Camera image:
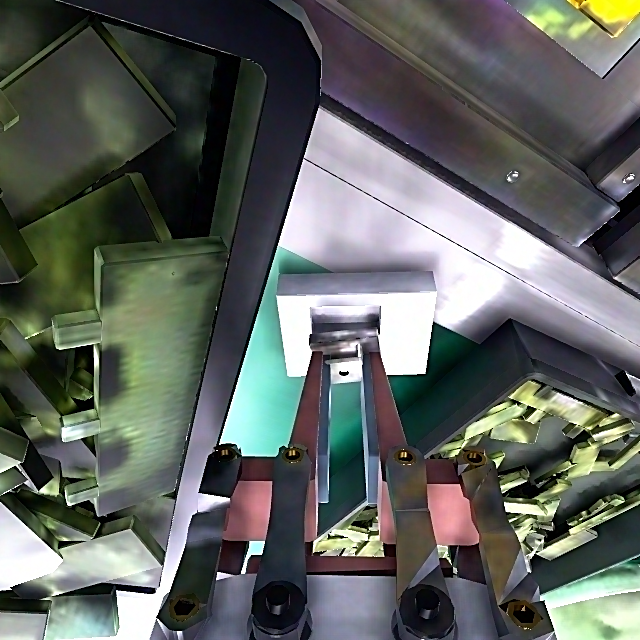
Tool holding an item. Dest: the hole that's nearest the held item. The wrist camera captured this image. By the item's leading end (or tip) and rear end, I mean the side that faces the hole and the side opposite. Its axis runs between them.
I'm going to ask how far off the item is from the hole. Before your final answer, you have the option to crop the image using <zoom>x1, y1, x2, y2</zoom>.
<zoom>260, 260, 400, 400</zoom>
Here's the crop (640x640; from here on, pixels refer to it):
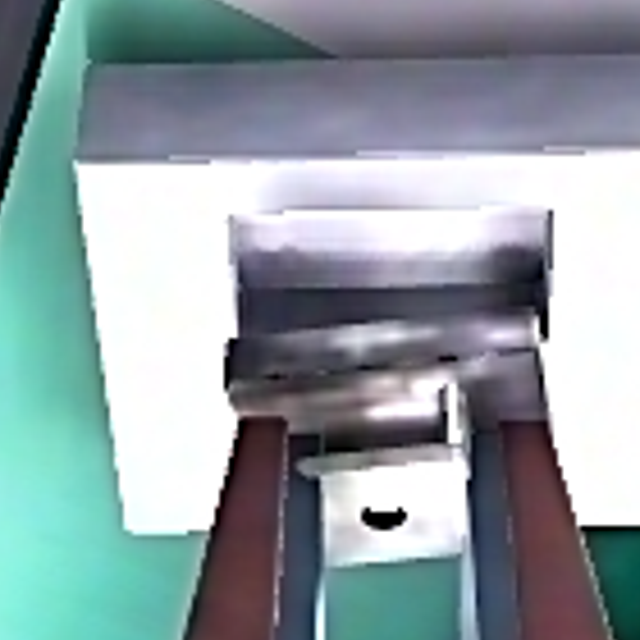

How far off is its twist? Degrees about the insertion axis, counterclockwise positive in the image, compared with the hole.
+8

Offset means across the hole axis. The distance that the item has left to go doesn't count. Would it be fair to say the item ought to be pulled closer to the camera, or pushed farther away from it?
pulled

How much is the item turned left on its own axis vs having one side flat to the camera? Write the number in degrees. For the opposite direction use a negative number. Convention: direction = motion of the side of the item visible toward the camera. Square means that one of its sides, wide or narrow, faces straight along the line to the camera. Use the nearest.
8

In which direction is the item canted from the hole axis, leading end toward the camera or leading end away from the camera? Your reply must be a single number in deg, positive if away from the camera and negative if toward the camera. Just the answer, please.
-1

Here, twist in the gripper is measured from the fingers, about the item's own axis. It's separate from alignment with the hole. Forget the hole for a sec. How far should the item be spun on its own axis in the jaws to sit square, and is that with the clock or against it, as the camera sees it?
9 degrees with the clock

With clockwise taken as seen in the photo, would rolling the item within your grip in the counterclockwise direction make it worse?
Yes

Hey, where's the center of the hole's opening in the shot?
(391, 281)

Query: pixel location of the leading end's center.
(391, 382)

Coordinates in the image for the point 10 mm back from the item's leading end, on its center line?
(392, 471)

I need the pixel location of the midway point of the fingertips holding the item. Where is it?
(393, 540)

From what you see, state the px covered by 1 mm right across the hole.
11.2

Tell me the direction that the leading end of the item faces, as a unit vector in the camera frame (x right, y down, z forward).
[0.03, -0.71, 0.70]

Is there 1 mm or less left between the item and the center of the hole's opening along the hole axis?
No

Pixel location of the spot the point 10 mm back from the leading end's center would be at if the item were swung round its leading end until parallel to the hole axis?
(393, 469)

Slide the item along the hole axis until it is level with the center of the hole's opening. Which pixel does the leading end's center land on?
(389, 298)

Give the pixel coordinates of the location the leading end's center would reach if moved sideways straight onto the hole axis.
(393, 365)
